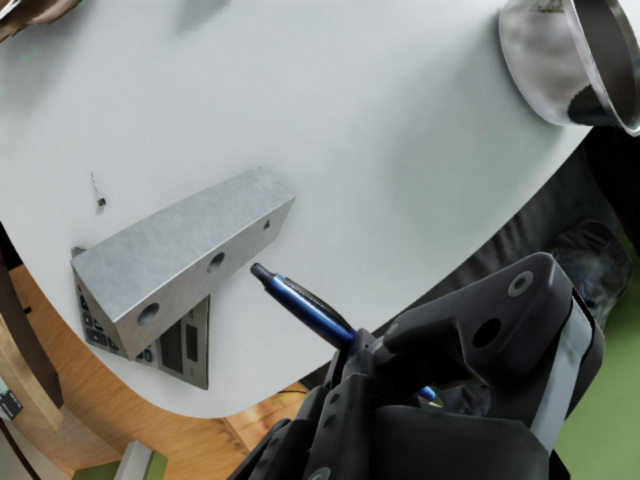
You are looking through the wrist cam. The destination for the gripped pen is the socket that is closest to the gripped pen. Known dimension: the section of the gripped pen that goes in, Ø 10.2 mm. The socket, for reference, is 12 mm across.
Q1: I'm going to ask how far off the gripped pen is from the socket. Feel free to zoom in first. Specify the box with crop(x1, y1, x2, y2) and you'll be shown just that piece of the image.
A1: crop(170, 190, 340, 360)
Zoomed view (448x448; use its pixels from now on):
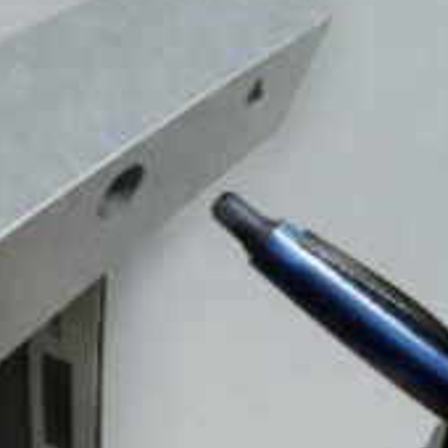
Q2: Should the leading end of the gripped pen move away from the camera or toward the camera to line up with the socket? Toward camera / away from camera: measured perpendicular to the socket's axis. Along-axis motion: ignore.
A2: Toward
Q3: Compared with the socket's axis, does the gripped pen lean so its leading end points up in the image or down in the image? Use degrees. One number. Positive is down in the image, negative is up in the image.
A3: -1
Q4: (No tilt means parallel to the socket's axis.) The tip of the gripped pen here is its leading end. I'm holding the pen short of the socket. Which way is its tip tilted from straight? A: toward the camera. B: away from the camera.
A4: A
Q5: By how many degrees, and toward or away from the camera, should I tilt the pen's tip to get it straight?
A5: 13 degrees, away from the camera.
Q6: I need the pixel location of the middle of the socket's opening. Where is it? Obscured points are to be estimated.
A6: [120, 191]
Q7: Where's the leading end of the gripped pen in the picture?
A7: [216, 199]
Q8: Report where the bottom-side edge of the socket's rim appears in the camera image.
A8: [99, 218]
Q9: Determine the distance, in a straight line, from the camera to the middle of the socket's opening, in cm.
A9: 12.8 cm
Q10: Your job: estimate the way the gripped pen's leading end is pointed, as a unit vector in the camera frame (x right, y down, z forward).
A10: [-0.76, -0.64, -0.11]
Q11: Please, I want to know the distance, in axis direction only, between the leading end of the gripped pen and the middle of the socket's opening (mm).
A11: 13 mm
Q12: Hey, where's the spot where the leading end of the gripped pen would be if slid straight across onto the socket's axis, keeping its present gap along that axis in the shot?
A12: [177, 239]
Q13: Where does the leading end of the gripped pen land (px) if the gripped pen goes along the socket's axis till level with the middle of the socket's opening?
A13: [160, 153]
